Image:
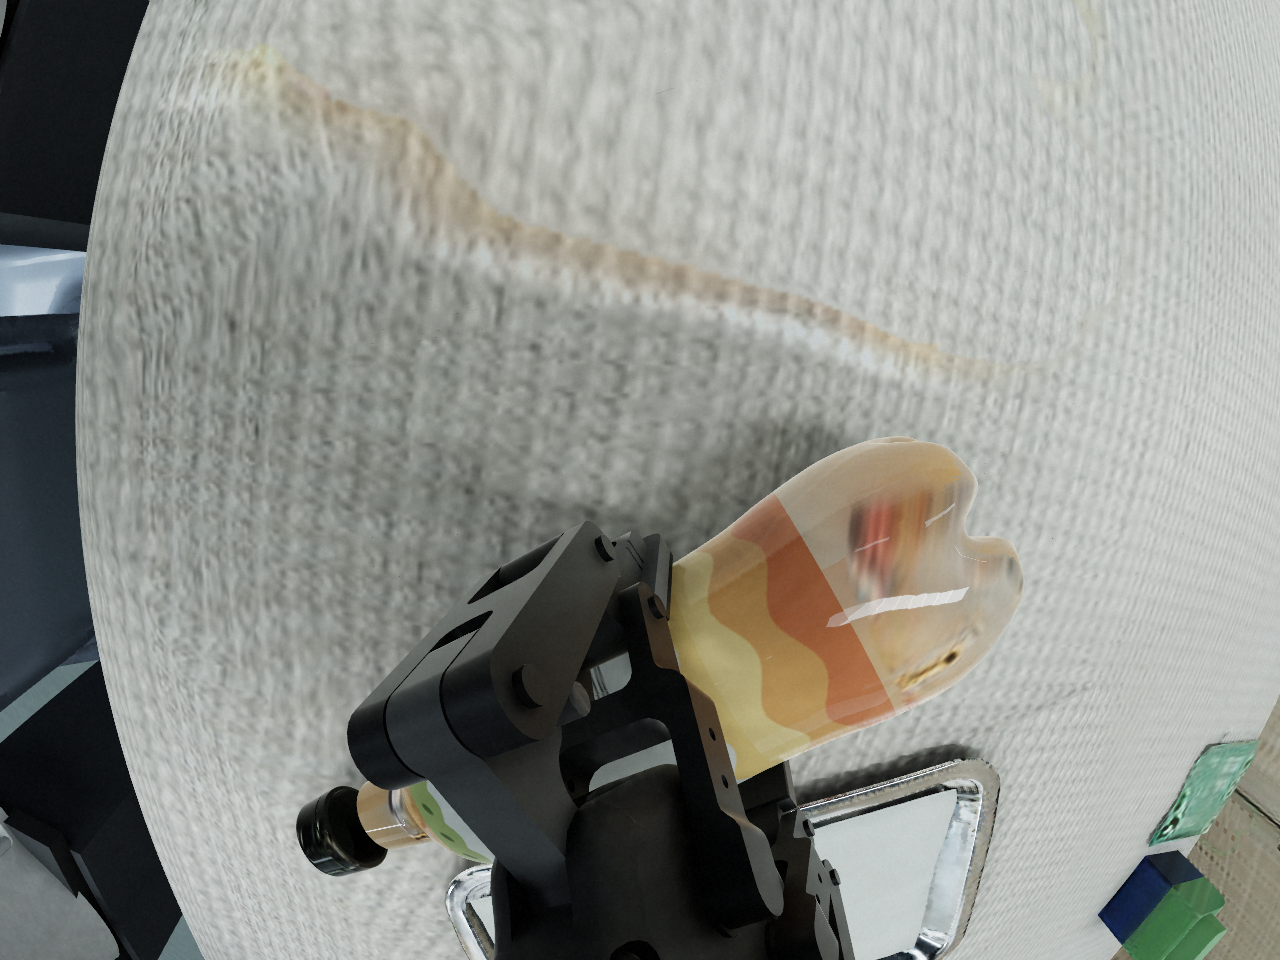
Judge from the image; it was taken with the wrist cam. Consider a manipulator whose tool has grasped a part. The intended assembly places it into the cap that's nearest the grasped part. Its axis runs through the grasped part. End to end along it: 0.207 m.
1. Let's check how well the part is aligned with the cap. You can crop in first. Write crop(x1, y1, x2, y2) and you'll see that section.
crop(290, 700, 500, 910)
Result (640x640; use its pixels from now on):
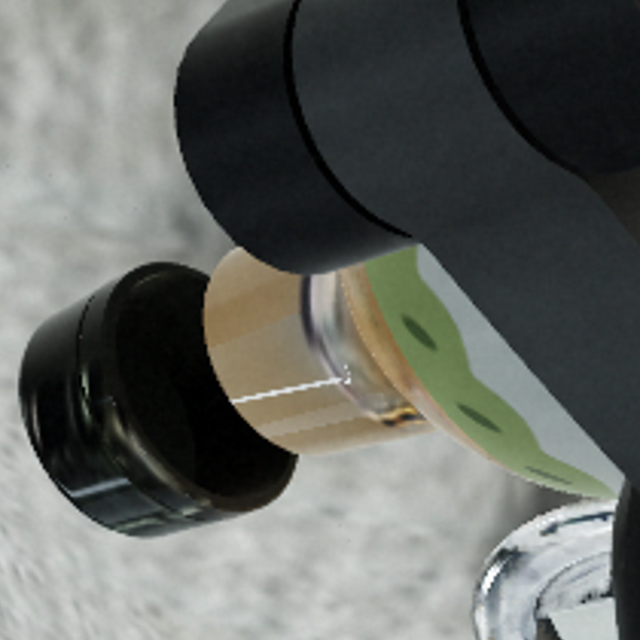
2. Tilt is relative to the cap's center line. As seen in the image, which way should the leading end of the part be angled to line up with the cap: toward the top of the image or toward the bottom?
bottom
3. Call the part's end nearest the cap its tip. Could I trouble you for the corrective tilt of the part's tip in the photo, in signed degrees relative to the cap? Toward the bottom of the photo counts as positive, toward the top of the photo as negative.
+2°
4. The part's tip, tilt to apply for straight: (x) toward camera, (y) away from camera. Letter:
x
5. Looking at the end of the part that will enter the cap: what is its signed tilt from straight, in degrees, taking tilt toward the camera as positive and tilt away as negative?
-6°
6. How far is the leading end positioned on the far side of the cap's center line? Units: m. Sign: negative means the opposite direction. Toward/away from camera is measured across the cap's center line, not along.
0.002
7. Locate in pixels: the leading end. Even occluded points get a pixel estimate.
(290, 348)
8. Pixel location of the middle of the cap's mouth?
(207, 384)
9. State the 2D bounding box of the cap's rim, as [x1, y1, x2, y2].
[115, 272, 293, 497]
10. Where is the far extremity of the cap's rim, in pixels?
(274, 355)
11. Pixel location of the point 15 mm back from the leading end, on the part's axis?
(379, 315)
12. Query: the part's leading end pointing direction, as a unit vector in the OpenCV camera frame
[-0.85, 0.51, 0.15]
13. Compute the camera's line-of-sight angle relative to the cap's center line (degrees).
49
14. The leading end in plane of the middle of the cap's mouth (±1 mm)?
no
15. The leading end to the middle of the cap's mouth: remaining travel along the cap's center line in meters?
0.013 m
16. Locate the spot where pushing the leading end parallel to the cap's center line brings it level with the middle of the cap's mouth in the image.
(216, 380)
